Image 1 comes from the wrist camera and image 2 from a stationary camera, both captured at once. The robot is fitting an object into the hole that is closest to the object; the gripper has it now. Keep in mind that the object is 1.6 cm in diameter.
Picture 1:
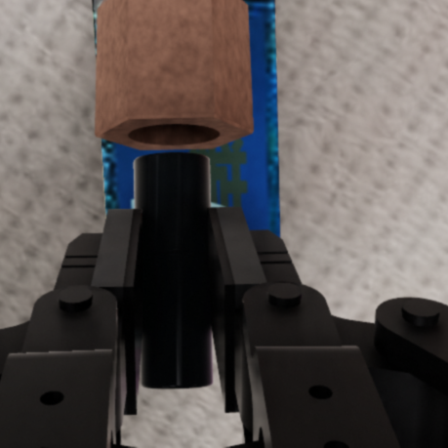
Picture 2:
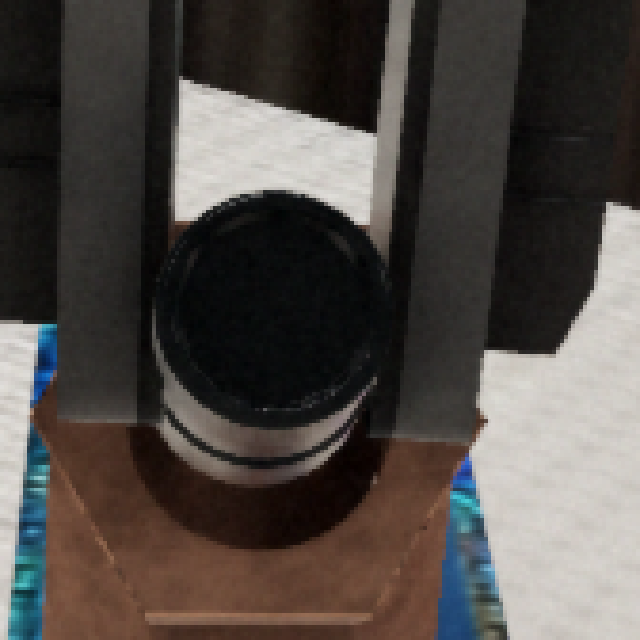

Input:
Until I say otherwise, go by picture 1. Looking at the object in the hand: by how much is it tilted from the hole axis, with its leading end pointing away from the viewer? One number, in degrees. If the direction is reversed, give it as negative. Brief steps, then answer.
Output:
If it were straight, the object would be seen about 78° from end-on
It's seen about 79° from end-on
Its tail end leans 79 - 78 = 1° away from the viewer, so its leading end points toward the viewer
Answer: -1
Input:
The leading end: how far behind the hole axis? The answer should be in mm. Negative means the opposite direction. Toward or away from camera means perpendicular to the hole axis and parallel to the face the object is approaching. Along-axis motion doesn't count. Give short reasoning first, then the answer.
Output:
Leading end at (171, 159), hole at (174, 135)
Gap along the axis ≈ 5.8 mm
Pushed straight in, it lands at (171, 132)
Its miss has a component of 2.7 px toward the viewer
Scale that way ≈ 1.09 px/mm
Offset = 2.7 / 1.09 = 2.5 mm
Answer: -2.5
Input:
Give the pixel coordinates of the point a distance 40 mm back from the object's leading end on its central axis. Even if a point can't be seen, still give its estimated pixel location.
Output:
(176, 363)
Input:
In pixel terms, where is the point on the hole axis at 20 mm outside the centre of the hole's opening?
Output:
(175, 229)
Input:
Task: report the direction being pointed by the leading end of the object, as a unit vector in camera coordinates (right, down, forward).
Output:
[-0.02, -0.95, 0.30]
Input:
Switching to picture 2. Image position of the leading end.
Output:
(254, 376)
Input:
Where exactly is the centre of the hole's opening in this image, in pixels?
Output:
(259, 418)
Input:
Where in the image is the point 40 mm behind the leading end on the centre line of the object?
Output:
(272, 316)
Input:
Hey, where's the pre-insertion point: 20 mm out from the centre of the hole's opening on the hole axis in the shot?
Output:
(264, 392)
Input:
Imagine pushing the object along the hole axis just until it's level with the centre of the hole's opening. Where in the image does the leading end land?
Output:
(253, 384)
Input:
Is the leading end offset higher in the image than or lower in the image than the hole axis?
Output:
Higher
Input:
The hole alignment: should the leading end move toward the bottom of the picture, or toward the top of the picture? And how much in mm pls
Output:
Down, 2.5 mm
